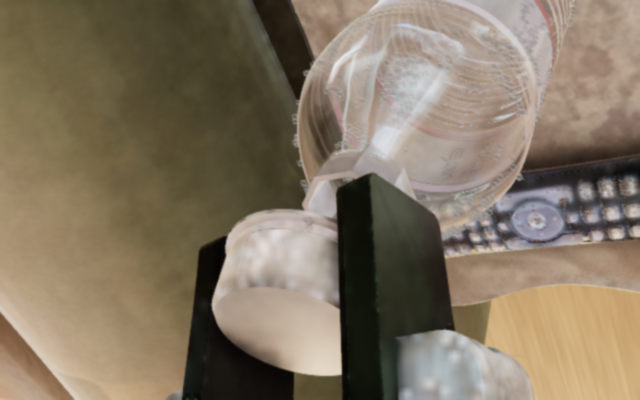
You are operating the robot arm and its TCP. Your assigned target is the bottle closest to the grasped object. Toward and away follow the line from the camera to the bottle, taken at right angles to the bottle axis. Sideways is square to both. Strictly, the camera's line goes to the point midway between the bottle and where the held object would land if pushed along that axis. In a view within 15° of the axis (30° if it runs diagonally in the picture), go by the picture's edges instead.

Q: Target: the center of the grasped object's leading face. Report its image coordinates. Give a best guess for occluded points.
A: (308, 265)

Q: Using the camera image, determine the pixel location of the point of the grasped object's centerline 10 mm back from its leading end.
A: (293, 313)

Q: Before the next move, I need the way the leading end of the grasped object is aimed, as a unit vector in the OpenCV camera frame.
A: [0.24, -0.72, 0.65]

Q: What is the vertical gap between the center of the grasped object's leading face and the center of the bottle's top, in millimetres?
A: 30.7

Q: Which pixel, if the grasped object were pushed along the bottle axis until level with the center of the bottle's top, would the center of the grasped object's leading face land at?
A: (367, 173)

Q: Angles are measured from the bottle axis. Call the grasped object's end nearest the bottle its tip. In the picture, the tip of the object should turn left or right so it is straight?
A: right

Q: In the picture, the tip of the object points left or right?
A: left

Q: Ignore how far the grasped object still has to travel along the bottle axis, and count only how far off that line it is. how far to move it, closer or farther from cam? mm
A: farther, 13.0 mm

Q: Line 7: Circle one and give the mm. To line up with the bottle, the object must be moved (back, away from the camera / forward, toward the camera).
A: Back, away from the camera, 13.0 mm

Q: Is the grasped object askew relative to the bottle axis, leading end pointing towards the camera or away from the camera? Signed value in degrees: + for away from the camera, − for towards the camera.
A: -6

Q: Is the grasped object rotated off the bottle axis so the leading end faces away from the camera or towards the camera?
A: towards
